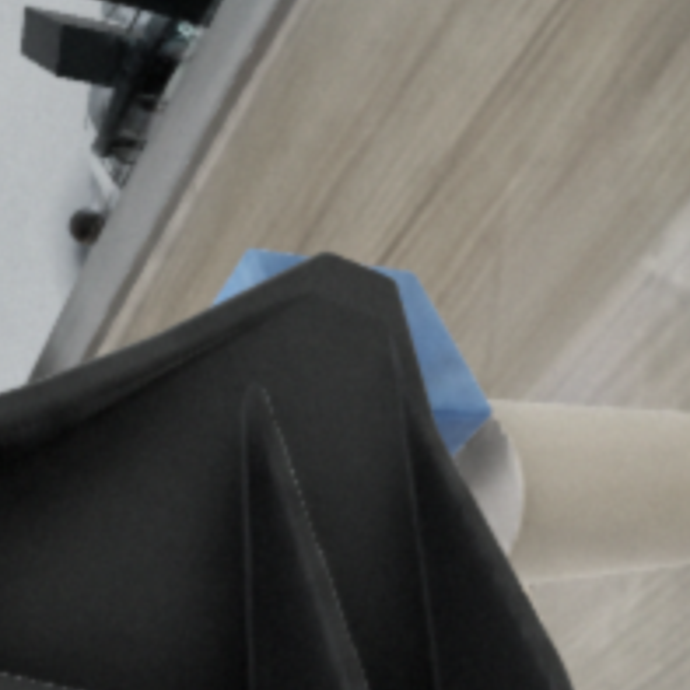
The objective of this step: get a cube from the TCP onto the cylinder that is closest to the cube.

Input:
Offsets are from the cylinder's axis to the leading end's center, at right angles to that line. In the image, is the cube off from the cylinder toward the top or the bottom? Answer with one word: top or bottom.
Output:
top
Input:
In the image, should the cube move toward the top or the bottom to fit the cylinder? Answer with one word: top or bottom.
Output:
bottom
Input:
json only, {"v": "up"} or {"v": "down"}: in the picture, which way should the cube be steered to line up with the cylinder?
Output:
{"v": "down"}
